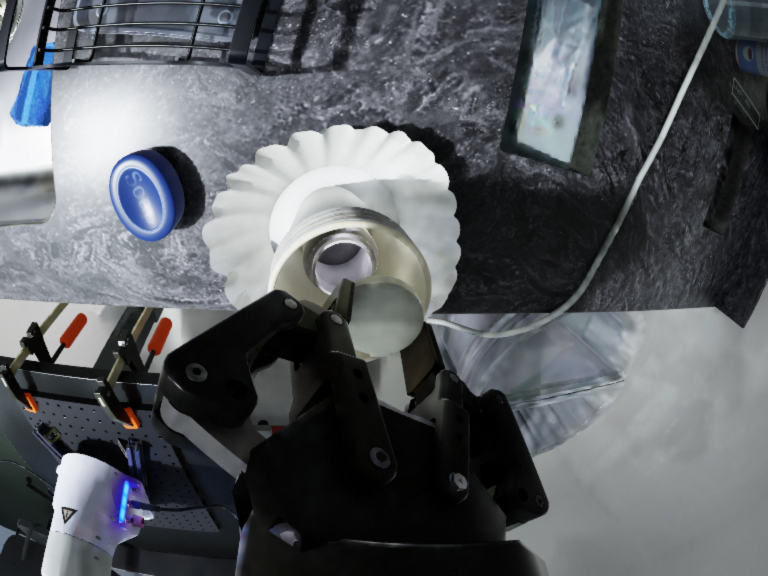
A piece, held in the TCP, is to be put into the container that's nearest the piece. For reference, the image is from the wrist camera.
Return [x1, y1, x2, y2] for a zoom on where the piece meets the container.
[180, 160, 510, 490]
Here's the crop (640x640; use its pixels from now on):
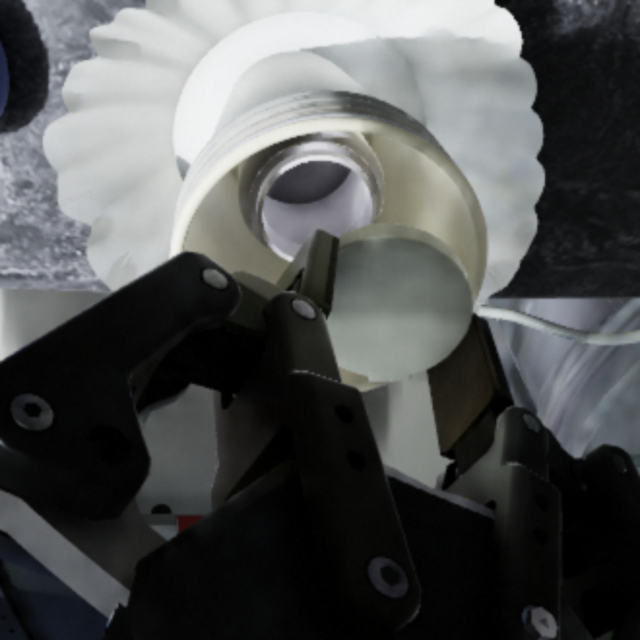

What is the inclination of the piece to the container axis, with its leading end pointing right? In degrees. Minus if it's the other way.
11.6

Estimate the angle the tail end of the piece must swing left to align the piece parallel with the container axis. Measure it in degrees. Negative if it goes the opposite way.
-11.6

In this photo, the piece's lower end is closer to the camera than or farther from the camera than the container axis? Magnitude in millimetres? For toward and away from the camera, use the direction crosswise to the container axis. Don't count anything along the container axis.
farther, 7 mm

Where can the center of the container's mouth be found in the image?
x=333, y=275

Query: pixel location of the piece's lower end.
x=386, y=296

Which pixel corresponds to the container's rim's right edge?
x=476, y=227

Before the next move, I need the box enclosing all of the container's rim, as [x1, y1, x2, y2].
[181, 130, 477, 389]

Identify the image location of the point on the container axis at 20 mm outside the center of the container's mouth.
x=345, y=319

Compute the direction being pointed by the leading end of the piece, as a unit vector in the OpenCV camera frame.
[-0.02, -0.50, 0.87]

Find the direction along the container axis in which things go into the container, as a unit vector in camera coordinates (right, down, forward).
[-0.22, -0.50, 0.84]

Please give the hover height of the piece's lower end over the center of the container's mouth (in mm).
7 mm

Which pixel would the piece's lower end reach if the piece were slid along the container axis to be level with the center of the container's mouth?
x=381, y=283
